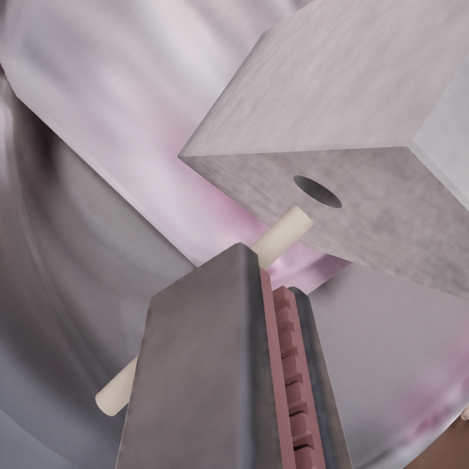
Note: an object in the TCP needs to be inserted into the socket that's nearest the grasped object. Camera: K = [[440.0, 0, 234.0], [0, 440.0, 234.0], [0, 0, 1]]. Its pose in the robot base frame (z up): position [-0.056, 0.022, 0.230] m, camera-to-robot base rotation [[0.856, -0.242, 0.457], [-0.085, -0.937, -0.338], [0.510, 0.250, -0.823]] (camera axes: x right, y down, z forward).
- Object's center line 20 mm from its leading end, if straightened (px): [240, 311]
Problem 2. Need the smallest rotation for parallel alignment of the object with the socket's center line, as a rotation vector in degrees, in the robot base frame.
[-8, 9, 7]
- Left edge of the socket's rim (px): [293, 177]
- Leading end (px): [303, 214]
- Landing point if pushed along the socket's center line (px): [319, 189]
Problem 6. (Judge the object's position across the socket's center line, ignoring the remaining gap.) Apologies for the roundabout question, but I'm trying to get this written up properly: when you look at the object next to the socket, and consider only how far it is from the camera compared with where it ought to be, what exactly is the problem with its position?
It's too close to the camera
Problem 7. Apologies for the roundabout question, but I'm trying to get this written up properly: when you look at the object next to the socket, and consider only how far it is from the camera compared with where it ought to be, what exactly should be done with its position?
Move it farther from the camera
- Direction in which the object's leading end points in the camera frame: [0.72, -0.69, -0.02]
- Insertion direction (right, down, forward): [0.55, -0.83, 0.09]
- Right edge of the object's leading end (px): [313, 224]
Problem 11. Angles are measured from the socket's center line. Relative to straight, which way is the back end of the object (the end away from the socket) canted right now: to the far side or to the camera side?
Far side
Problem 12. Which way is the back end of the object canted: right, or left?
It's canted left.
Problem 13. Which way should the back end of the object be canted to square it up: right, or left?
It should be canted right.
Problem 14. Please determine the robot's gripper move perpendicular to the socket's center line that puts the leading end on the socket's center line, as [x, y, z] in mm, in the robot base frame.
[0.9, -1.0, -1.8]
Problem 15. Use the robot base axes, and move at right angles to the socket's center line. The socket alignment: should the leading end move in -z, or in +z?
-z
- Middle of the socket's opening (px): [317, 192]
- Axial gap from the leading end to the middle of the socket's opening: 5.3 mm
